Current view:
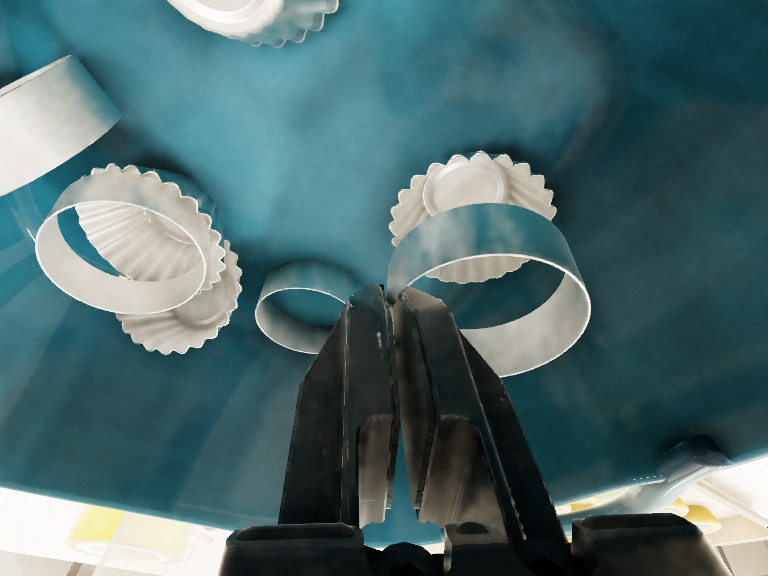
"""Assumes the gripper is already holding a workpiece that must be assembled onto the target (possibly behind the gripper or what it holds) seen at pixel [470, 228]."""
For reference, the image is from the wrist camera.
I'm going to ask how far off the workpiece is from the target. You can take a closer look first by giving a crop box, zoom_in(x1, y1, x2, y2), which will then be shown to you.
zoom_in(290, 60, 650, 420)
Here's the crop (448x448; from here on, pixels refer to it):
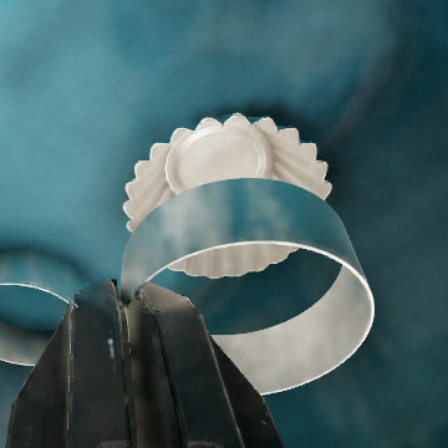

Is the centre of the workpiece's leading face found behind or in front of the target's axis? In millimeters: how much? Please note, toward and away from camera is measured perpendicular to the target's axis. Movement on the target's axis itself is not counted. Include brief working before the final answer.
Leading end at (231, 269), target at (224, 209)
Gap along the axis ≈ 29.7 mm
Pushed straight on, it lands at (220, 187)
Its miss has a component of 22.8 px toward the viewer
Scale that way ≈ 3.06 px/mm
Offset = 22.8 / 3.06 = 7.5 mm
Answer: In front, 7.5 mm
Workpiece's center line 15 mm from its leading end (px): (240, 323)
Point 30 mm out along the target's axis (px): (236, 292)
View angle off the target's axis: 39°
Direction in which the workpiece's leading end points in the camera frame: [0.04, -0.73, 0.69]
